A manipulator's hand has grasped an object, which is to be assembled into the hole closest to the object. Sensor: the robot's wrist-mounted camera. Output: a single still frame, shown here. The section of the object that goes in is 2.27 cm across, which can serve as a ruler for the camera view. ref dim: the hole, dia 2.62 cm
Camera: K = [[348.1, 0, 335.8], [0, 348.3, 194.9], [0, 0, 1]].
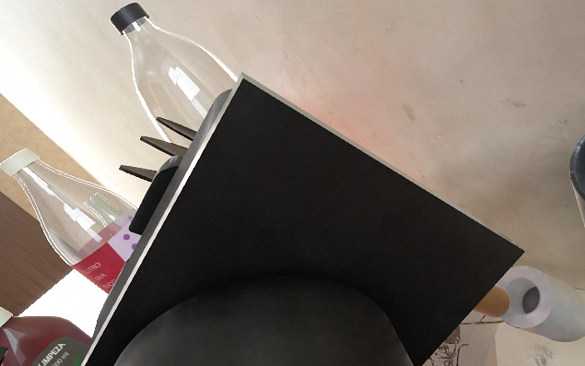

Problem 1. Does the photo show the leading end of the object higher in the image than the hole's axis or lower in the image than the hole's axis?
lower

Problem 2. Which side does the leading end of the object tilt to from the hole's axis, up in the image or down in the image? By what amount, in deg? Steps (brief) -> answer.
Leading end at [497, 302]
50 mm back along its center line: [451, 282]
If it were straight, that would be at [453, 286]
The difference has a component of 3.4 px up in the image
At about 1.58 px/mm, that's 3.4 / 1.58 = 2.2 mm
Its rear end leans asin(2.2 / 50) = 3° that way, so its leading end points down in the image
Answer: 3° down

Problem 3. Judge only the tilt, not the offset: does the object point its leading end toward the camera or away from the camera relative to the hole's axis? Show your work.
If it were straight, the object would be seen about 32° from end-on
It's seen about 34° from end-on
Its rear end leans 34 - 32 = 2° away from the camera, so its leading end points toward the camera
Answer: toward

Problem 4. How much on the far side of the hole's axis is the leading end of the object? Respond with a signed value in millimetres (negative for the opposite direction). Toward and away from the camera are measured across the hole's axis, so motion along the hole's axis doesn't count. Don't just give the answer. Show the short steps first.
Leading end at [497, 302], hole at [520, 296]
Gap along the axis ≈ 15.3 mm
Pushed straight in, it lands at [509, 307]
Its miss has a component of 7.5 px away from the camera
Scale that way ≈ 1.39 px/mm
Offset = 7.5 / 1.39 = 5.4 mm
Answer: 5.4
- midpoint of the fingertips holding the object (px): [245, 182]
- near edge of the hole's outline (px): [539, 302]
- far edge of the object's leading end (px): [485, 297]
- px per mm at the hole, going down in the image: 1.4
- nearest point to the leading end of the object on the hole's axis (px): [509, 291]
